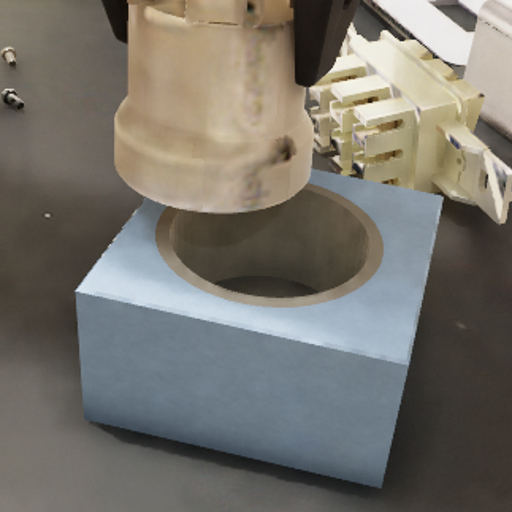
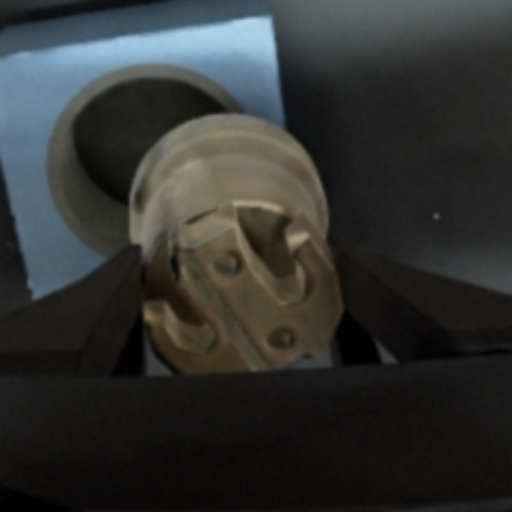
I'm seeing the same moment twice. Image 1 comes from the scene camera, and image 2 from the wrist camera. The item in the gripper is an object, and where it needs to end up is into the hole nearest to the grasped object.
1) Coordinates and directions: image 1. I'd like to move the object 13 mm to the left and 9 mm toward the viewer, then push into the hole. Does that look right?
Not yet. That move goes the wrong way. Swing the object's rear end 2.8 degrees toward the viewer, pivoting on its leading end. Shift the object 13 mm to the right and 9 mm toward the viewer. Then push it straight in.
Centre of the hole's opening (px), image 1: (271, 235)
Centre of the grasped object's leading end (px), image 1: (214, 166)
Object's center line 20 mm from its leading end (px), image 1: (218, 76)
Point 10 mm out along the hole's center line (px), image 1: (275, 195)
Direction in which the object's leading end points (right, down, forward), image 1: [-0.13, 0.82, 0.55]
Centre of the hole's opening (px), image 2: (154, 170)
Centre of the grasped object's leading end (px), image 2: (226, 203)
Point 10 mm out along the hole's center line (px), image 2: (152, 187)
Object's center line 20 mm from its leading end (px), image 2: (232, 248)
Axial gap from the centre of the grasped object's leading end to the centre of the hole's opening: 10 mm
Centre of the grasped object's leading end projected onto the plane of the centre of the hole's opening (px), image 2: (224, 186)
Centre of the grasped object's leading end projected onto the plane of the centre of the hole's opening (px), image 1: (212, 207)
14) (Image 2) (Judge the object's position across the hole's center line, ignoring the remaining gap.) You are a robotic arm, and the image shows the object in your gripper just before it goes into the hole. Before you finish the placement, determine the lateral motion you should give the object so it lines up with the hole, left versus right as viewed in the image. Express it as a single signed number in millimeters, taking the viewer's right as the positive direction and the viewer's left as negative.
-15 mm
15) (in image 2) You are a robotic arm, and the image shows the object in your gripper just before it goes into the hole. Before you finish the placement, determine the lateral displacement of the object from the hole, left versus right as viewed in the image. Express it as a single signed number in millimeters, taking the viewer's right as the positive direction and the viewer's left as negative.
+15 mm
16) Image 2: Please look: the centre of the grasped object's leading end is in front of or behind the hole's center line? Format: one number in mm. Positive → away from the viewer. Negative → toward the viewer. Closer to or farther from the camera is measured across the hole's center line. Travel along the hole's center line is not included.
4
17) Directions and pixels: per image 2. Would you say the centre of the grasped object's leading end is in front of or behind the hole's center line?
Behind
